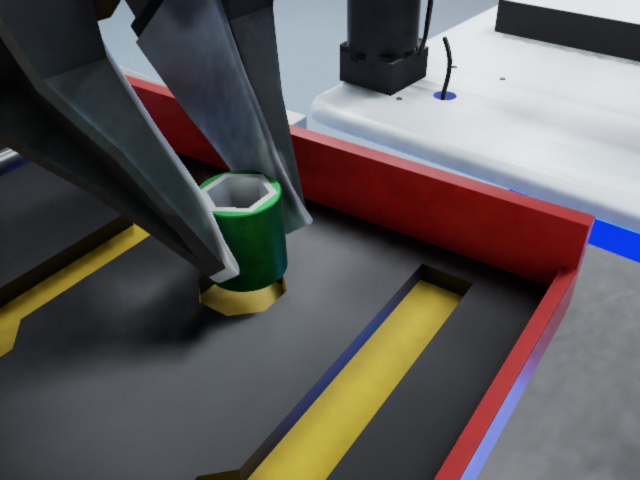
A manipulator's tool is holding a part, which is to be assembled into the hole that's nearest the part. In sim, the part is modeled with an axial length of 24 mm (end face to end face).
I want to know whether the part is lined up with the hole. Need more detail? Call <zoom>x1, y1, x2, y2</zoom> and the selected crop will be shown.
<zoom>120, 100, 350, 330</zoom>
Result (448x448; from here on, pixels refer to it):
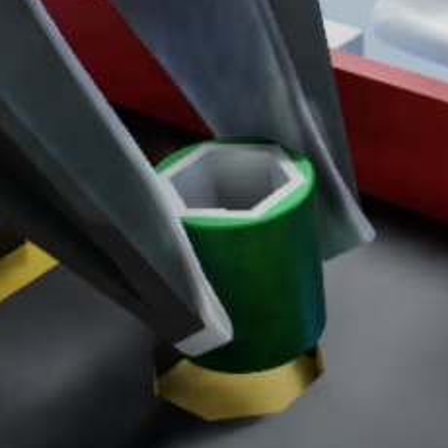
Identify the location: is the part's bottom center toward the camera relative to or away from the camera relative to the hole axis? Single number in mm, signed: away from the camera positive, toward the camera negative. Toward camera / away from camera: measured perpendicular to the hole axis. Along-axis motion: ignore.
-2.0
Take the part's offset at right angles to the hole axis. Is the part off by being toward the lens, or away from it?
Toward the lens, 2.0 mm.
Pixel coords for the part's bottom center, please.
(248, 323)
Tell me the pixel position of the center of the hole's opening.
(237, 360)
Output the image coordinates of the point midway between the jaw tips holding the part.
(274, 296)
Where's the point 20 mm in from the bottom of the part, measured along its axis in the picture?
(232, 204)
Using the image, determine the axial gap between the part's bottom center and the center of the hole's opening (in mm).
8.1 mm
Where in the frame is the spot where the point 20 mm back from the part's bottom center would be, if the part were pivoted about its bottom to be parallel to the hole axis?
(237, 203)
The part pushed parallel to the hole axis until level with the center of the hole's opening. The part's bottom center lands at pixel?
(252, 367)
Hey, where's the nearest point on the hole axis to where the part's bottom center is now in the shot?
(233, 316)
